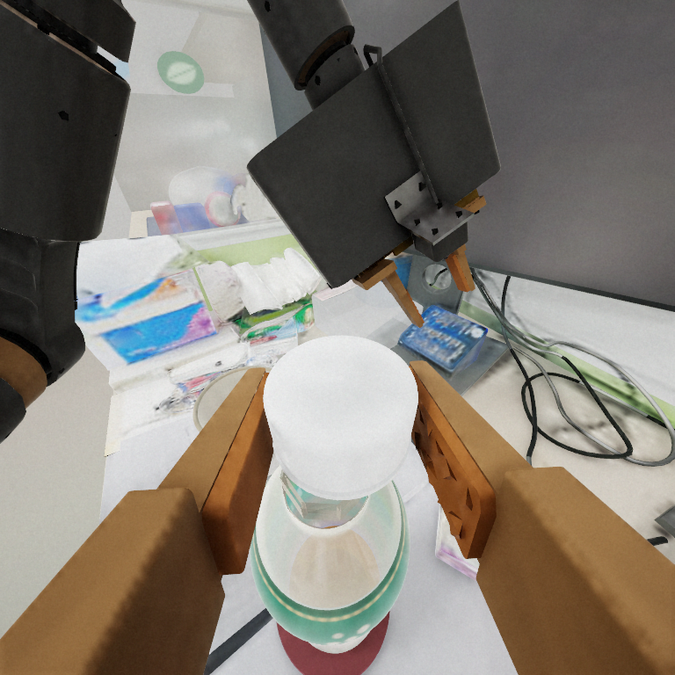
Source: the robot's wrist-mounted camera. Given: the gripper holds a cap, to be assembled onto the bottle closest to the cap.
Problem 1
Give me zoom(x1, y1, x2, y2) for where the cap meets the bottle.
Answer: zoom(170, 300, 460, 590)
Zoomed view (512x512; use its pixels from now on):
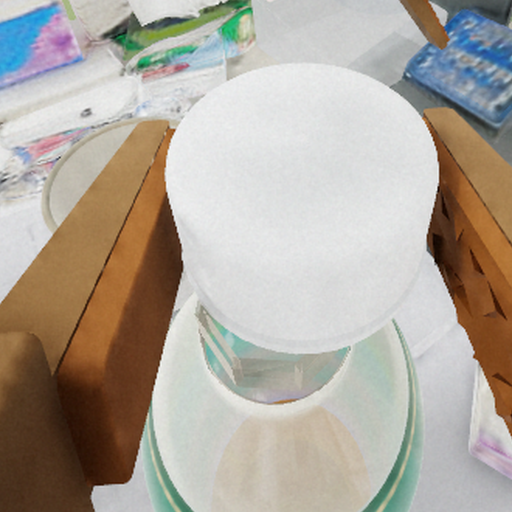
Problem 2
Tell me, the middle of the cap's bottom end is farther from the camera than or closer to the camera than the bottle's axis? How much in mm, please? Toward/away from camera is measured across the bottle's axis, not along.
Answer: Closer, 1.9 mm
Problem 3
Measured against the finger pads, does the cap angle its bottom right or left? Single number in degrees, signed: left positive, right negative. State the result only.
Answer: 0
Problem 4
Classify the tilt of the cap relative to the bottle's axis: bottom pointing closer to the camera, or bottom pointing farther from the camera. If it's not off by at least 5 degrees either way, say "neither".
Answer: neither
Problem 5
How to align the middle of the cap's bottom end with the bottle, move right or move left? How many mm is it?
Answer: Left, 4.4 mm
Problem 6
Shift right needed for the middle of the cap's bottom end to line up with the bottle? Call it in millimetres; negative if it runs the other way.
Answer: -4.4
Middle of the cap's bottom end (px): [302, 224]
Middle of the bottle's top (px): [274, 286]
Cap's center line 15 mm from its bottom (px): [301, 146]
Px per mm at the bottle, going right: 6.3
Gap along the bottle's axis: 19.6 mm
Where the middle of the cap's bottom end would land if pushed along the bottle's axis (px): [303, 296]
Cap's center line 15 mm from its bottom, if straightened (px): [302, 146]
